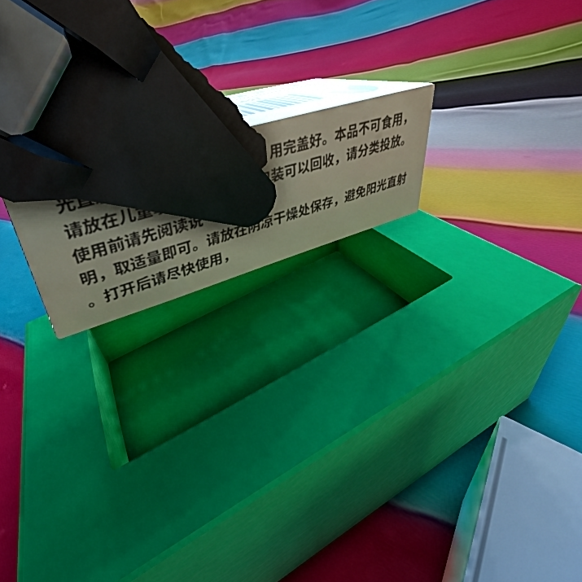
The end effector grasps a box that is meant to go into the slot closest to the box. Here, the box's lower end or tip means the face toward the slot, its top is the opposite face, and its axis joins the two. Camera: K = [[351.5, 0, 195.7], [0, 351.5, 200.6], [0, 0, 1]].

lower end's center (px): (227, 231)
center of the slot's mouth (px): (257, 301)
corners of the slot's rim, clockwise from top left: (84, 322), (336, 207), (455, 277), (110, 474)
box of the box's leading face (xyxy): [56, 172, 419, 344]
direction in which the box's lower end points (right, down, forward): [0.14, 0.91, 0.40]
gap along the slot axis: 15 mm
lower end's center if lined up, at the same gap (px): (248, 251)
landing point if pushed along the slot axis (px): (237, 278)
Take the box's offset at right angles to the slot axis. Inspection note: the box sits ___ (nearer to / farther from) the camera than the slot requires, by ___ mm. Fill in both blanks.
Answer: Farther from, 8 mm
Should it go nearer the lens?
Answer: Yes
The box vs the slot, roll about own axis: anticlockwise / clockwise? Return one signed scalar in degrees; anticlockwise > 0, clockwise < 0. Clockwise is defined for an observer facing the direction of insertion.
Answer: -1
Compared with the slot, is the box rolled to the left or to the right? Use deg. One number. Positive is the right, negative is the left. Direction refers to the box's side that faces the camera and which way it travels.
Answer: -1
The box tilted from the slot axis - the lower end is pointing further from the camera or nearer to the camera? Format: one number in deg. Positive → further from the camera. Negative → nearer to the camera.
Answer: -7
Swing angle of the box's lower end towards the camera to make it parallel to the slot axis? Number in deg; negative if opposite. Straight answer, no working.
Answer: -7
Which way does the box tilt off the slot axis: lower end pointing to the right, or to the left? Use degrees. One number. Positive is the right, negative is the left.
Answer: -4
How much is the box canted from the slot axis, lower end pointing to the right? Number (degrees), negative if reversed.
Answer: -4
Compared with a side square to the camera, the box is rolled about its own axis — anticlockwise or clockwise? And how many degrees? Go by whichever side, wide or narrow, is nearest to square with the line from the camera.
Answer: anticlockwise, 22°
